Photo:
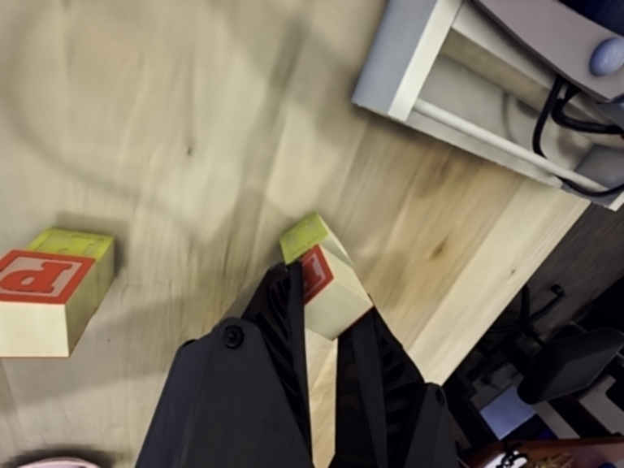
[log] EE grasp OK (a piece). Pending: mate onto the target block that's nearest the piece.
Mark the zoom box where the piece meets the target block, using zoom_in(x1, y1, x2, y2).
zoom_in(240, 190, 400, 350)
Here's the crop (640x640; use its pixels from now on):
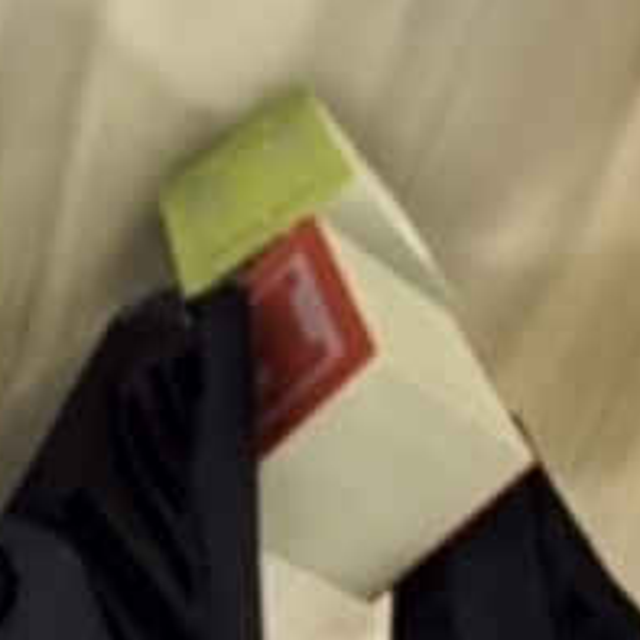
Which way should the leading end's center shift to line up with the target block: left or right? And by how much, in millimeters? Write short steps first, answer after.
Leading end at [313, 337], target block at [328, 302]
Gap along the axis ≈ 6.0 mm
Pushed straight on, it lands at [302, 310]
Its miss has a component of 27.3 px left
Scale that way ≈ 6.97 px/mm
Offset = 27.3 / 6.97 = 3.9 mm
=> right, 3.9 mm
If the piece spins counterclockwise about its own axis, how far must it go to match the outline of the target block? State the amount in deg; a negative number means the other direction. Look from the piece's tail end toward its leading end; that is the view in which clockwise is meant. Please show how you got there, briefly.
Across its leading end, its midline runs from [243, 404] to [386, 267]
Matched to the target block, that would run from [230, 395] to [398, 278]
So it's rolled about 11° counterclockwise
=> -11
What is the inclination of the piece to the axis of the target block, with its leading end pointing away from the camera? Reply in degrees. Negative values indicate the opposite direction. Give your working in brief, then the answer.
If it were straight, the piece would be seen about 42° from end-on
It's seen about 41° from end-on
Its tail end leans 42 - 41 = 1° closer to the camera, so its leading end points farther from the camera
=> 1
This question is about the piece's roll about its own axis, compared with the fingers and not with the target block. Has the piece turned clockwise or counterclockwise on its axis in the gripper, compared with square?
clockwise
